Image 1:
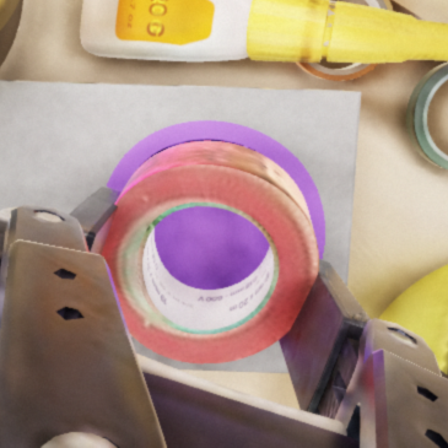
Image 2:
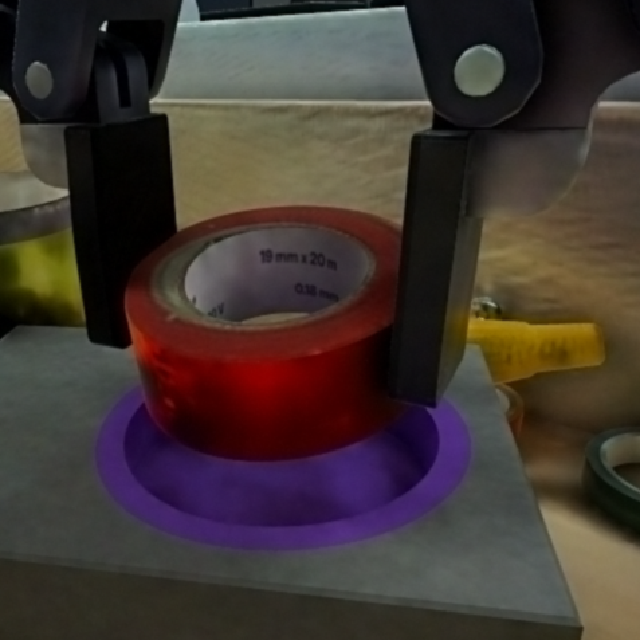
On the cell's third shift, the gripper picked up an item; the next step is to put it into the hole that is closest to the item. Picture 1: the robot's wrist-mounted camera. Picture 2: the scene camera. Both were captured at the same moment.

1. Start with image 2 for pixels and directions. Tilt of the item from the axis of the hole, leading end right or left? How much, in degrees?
Right, 5 degrees

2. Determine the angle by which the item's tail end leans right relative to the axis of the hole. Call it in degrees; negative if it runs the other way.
-5

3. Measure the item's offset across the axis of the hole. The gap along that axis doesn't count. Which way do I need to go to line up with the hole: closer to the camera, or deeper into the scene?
Closer to the camera.

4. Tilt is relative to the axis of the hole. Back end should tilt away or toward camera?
away

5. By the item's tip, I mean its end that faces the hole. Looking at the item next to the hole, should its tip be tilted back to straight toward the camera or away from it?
Its tip should be tilted back toward the camera.

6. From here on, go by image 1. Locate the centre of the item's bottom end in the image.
(210, 236)

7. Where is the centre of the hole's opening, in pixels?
(207, 239)

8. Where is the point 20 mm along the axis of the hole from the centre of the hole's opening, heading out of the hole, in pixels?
(207, 264)

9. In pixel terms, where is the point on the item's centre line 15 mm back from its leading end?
(206, 267)

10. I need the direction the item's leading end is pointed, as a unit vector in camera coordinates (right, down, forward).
[0.08, -0.32, 0.94]

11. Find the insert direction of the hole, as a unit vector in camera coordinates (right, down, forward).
[0.02, -0.14, 0.99]

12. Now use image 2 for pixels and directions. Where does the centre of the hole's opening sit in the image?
(275, 426)

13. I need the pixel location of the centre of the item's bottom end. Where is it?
(280, 361)

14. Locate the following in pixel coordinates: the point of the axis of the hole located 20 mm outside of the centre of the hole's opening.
(274, 320)

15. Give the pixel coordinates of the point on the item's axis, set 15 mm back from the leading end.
(272, 286)

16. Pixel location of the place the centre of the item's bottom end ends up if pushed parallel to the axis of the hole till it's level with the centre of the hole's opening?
(280, 414)

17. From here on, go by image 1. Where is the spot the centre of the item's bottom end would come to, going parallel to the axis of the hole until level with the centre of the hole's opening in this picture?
(210, 225)
